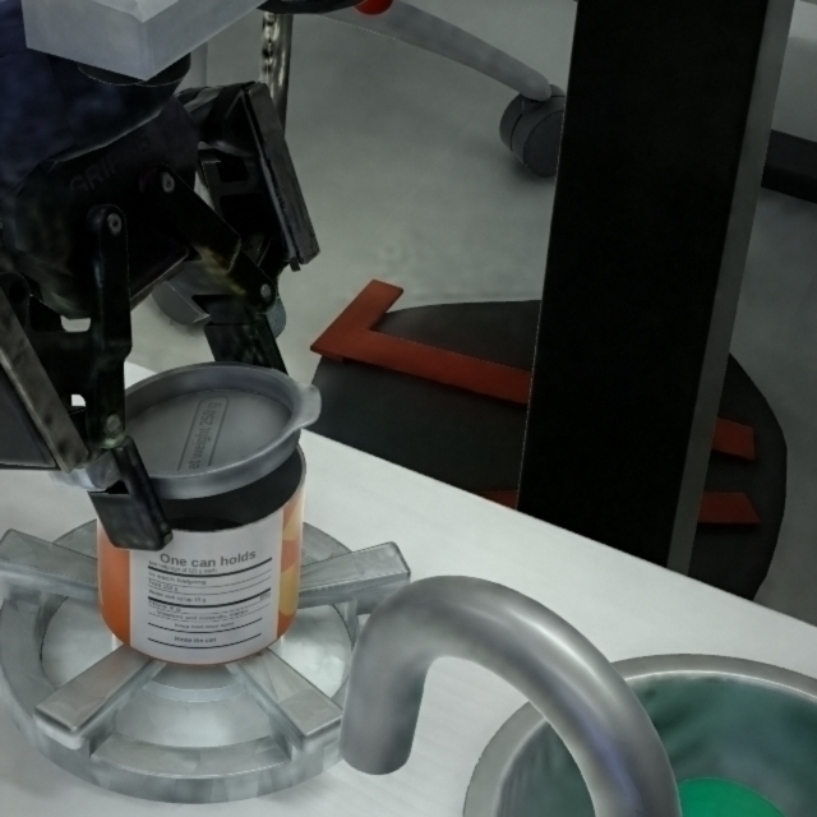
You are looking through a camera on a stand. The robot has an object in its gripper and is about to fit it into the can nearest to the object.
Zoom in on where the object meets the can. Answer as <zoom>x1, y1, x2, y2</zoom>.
<zoom>0, 260, 400, 660</zoom>
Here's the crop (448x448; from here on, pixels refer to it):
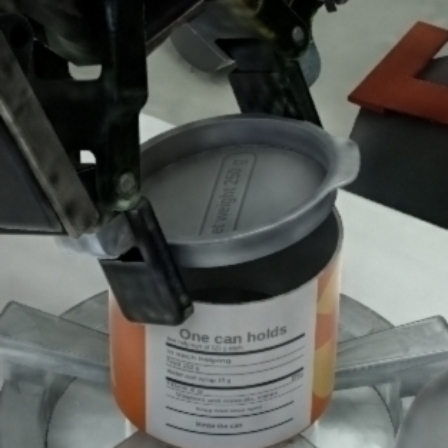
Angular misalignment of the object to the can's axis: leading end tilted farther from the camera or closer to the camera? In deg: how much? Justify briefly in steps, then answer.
If it were straight, the object would be seen about 52° from end-on
It's seen about 59° from end-on
Its back end leans 59 - 52 = 7° farther from the camera, so its leading end points closer to the camera
So: Closer, 7°
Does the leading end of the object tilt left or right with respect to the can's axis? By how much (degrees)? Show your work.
Leading end at (227, 204)
10 mm back along its center line: (221, 173)
If it were straight, that would be at (228, 175)
The difference has a component of 7.1 px left
At about 3.71 px/mm, that's 7.1 / 3.71 = 1.9 mm
Its back end leans asin(1.9 / 10) = 11° that way, so its leading end points right
So: Right, 11°
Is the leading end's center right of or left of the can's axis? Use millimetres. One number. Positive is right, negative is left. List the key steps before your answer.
Leading end at (227, 204), can at (226, 229)
Gap along the axis ≈ 8.1 mm
Pushed straight in, it lands at (227, 227)
Its miss has a component of 1.3 px right
Scale that way ≈ 3.65 px/mm
Offset = 1.3 / 3.65 = 0.4 mm
So: 0.4
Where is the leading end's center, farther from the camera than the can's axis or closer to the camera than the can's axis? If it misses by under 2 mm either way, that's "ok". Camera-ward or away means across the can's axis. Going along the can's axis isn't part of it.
ok
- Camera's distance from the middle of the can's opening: 65.9 cm
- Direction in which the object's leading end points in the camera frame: [0.13, 0.85, 0.52]
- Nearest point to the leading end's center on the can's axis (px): (226, 206)
